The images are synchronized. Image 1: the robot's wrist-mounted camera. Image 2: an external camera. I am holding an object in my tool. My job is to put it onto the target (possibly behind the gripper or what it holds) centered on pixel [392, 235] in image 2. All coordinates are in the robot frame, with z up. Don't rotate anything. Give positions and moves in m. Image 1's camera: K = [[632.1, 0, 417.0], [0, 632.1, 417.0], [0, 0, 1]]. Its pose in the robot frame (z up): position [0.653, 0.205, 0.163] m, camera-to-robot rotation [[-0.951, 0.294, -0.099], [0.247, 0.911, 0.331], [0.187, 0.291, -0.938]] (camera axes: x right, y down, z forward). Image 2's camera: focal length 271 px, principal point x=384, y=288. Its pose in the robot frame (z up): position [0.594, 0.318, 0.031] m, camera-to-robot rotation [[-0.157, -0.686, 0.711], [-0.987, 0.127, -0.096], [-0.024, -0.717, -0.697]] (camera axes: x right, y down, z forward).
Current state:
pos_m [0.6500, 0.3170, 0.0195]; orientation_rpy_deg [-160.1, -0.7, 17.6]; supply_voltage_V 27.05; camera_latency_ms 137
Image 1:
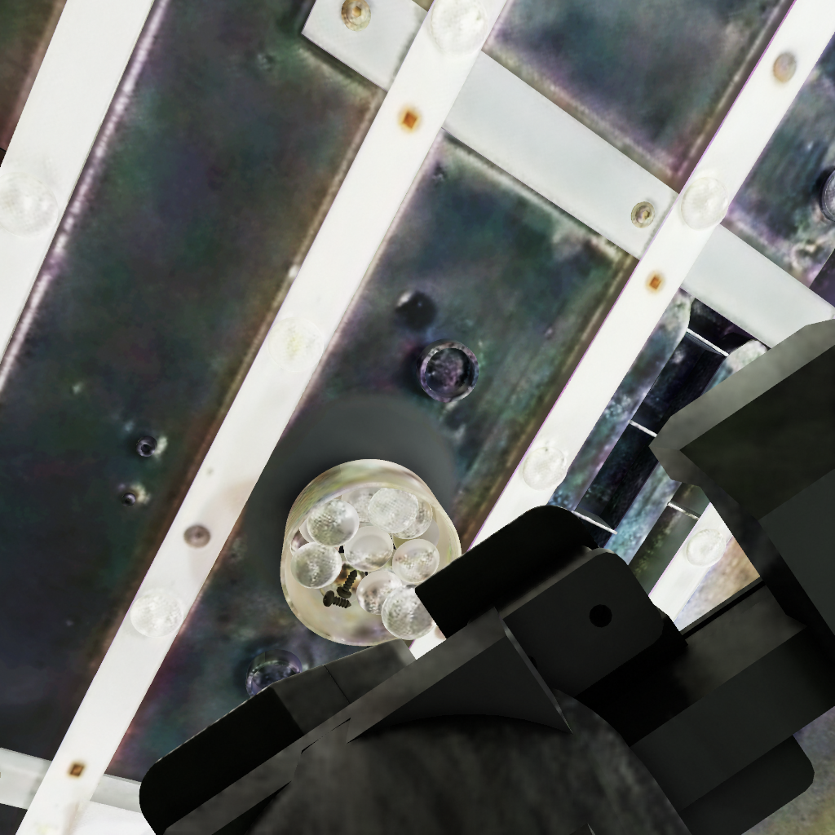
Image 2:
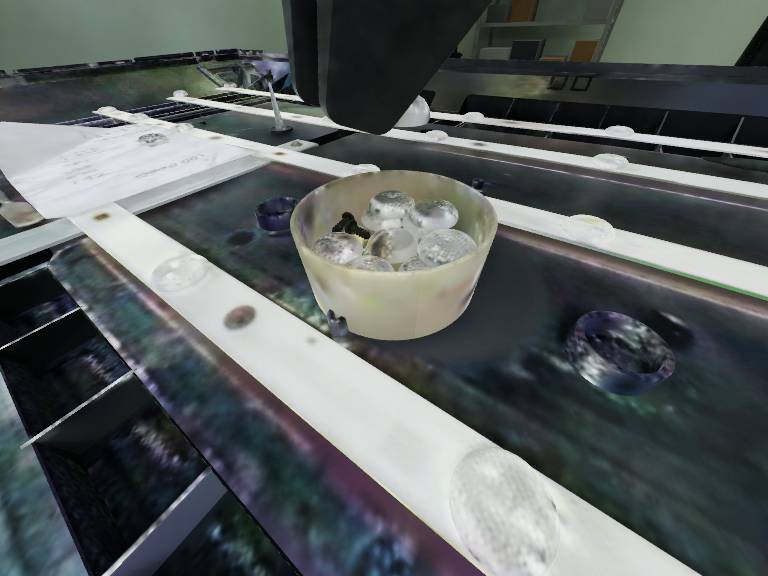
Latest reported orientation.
[-160.1, -0.7, 17.6]
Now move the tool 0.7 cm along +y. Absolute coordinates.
[0.6500, 0.3240, 0.0195]
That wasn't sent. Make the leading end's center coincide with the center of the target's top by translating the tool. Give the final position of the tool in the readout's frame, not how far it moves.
[0.6569, 0.3152, -0.0122]
